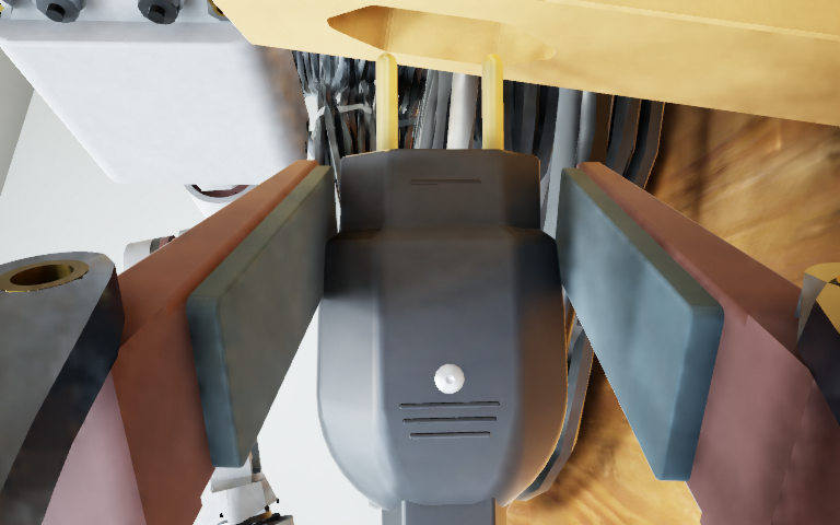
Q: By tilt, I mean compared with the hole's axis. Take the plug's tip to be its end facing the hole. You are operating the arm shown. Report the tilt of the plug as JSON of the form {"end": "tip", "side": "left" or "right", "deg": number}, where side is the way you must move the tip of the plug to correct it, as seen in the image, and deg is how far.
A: {"end": "tip", "side": "right", "deg": 9}
